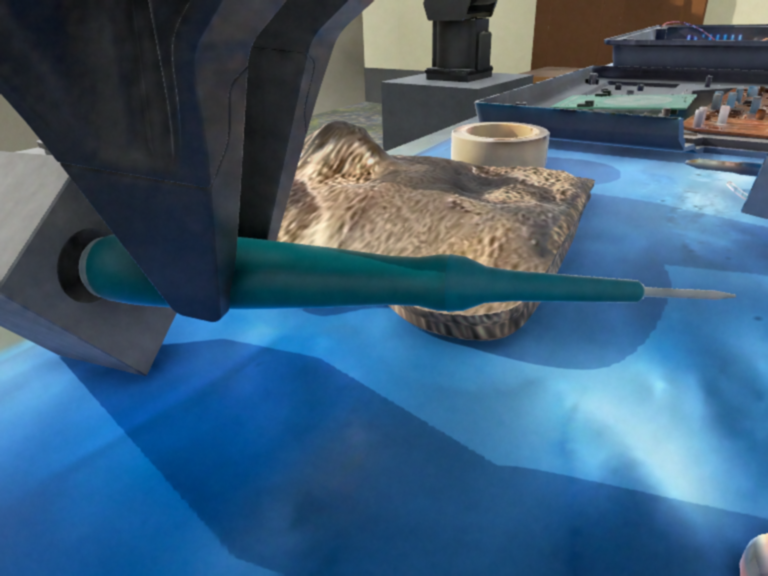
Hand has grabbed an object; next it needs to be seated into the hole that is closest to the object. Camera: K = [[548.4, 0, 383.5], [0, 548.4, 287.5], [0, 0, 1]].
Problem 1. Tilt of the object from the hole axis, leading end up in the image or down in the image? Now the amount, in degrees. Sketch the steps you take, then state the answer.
Leading end at (96, 266)
50 mm back along its center line: (299, 276)
If it were straight, that would be at (287, 298)
The difference has a component of 24.3 px up in the image
At about 4.93 px/mm, that's 24.3 / 4.93 = 4.9 mm
Its tail end leans asin(4.9 / 50) = 6° that way, so its leading end points down in the image
=> Down, 6°
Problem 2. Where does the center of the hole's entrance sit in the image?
(91, 265)
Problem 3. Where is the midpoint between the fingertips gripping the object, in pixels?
(222, 292)
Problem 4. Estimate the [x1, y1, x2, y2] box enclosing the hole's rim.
[57, 227, 121, 303]
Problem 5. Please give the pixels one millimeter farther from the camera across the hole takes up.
3.6
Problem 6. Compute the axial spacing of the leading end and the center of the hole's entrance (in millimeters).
1.8 mm
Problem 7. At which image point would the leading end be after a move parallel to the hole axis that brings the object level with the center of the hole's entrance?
(90, 265)
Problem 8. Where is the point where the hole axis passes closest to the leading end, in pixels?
(97, 266)
